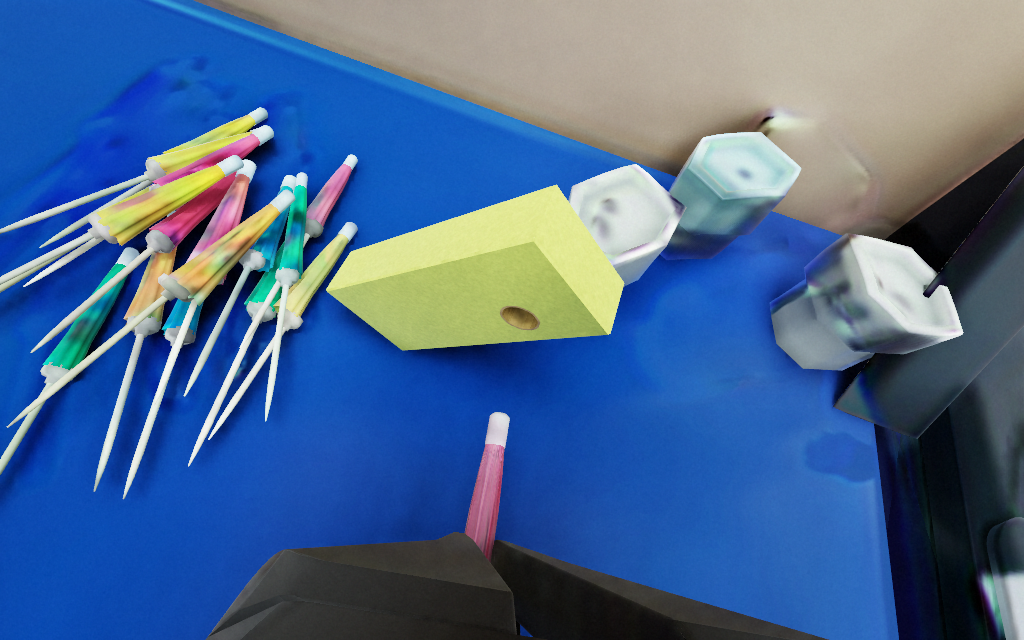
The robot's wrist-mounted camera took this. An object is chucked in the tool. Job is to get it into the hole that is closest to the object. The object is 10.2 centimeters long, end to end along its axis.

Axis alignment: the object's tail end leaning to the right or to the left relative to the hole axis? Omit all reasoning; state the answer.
Right
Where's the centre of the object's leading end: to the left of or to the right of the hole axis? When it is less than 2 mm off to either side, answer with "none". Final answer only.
Right
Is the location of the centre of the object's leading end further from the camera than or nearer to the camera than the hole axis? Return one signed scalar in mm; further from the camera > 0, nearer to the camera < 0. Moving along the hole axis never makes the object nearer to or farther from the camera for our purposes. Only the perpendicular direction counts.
-2.7
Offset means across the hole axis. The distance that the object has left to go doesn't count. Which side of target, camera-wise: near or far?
Near.
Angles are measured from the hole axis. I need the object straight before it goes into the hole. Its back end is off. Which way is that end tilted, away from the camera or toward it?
Away from the camera.
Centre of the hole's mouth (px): [519, 318]
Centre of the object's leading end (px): [500, 413]
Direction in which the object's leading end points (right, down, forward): [0.16, -0.87, 0.46]
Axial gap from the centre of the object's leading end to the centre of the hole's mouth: 29.1 mm
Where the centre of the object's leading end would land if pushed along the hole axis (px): [535, 319]
